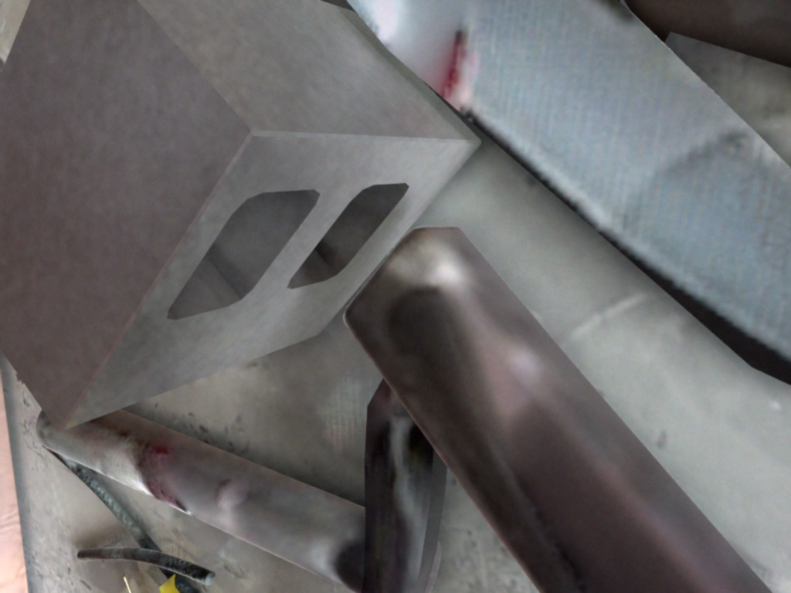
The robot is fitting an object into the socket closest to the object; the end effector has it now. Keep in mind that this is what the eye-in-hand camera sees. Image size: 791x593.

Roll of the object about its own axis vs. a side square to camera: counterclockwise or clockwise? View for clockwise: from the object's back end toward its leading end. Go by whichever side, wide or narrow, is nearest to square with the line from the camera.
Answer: Counterclockwise
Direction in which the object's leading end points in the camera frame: [-0.59, -0.74, 0.34]

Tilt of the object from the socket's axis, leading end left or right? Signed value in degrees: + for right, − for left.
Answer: 2

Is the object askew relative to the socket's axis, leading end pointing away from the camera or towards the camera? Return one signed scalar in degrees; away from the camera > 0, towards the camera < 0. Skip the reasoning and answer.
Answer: 7

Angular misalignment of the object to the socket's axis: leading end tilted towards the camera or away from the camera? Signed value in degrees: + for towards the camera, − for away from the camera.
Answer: -7
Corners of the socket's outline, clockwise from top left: (362, 185), (415, 182), (336, 277), (279, 292)
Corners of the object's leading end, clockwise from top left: (410, 221), (461, 222), (387, 309), (333, 317)
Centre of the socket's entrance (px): (348, 236)

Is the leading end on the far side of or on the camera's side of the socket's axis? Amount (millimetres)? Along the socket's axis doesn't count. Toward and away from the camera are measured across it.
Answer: Far side, 2.3 mm
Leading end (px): (397, 269)
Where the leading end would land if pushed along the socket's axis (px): (361, 229)
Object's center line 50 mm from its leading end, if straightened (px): (551, 442)
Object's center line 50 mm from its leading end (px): (543, 449)
